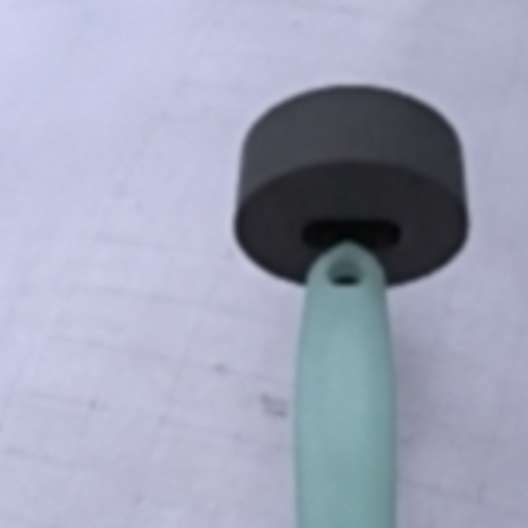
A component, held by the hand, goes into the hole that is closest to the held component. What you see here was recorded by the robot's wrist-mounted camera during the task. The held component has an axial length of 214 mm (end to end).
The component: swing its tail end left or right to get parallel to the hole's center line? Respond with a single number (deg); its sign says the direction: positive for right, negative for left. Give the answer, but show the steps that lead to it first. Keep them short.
Leading end at [347, 251]
50 mm back along its center line: [348, 479]
If it were straight, that would be at [347, 490]
The difference has a component of 1.7 px right
At about 5.83 px/mm, that's 1.7 / 5.83 = 0.3 mm
Its tail end leans asin(0.3 / 50) = 0° that way
Answer: 0
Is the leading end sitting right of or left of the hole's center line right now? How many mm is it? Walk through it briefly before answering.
Leading end at [347, 251], hole at [351, 235]
Gap along the axis ≈ 4.1 mm
Pushed straight in, it lands at [348, 235]
Its miss has a component of 3.4 px left
Scale that way ≈ 5.03 px/mm
Offset = 3.4 / 5.03 = 0.7 mm
Answer: left, 0.7 mm
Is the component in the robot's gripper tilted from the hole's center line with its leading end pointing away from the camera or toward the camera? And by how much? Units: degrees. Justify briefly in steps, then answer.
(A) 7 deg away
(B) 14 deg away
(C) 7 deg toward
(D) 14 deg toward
If it were straight, the component would be seen about 56° from end-on
It's seen about 49° from end-on
Its tail end leans 56 - 49 = 7° toward the camera, so its leading end points away from the camera
Answer: A
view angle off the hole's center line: 54 deg
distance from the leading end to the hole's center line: 0.7 mm
